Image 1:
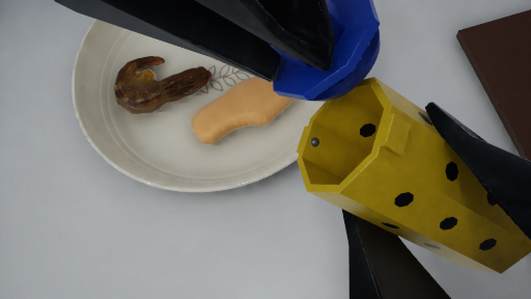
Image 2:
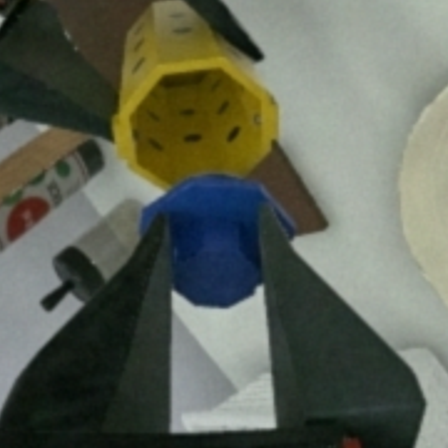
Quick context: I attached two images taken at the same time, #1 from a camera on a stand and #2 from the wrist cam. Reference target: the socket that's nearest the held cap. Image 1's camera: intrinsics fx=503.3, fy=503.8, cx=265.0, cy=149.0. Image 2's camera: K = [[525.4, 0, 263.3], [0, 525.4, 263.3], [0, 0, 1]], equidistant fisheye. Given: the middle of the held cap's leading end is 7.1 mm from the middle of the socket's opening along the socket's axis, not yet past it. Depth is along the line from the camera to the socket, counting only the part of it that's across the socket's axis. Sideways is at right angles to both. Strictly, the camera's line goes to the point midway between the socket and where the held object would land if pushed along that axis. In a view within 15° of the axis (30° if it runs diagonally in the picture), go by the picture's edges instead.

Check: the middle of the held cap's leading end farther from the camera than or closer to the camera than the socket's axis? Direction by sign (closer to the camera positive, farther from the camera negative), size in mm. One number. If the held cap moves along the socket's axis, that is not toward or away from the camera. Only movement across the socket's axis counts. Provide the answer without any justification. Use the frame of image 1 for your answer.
-14.4
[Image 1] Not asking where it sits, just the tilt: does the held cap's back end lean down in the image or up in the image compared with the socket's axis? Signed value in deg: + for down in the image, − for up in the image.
-8
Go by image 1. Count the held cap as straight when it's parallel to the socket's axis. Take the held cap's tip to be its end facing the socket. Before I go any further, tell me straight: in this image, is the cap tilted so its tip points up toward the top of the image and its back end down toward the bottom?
No
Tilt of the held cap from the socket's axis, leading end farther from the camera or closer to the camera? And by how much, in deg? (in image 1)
4° farther
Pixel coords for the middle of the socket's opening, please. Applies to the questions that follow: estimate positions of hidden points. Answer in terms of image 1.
(339, 135)
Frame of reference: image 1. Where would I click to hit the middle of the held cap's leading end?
(342, 63)
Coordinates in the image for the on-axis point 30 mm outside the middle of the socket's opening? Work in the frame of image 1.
(277, 99)
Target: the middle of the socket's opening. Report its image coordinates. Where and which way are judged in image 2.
(197, 131)
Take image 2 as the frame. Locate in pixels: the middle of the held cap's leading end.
(214, 215)
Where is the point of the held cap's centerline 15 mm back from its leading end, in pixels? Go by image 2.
(215, 247)
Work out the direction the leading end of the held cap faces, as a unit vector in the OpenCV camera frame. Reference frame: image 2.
[-0.08, -0.71, 0.70]
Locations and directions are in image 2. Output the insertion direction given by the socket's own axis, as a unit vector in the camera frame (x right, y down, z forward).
[-0.20, -0.63, 0.75]
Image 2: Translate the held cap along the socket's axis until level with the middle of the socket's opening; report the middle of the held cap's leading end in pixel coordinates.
(212, 204)
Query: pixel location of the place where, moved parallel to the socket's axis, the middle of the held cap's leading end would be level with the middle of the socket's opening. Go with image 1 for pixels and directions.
(355, 72)
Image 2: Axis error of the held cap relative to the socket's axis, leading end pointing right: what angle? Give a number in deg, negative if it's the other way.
8
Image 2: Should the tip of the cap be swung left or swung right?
It should be swung left.
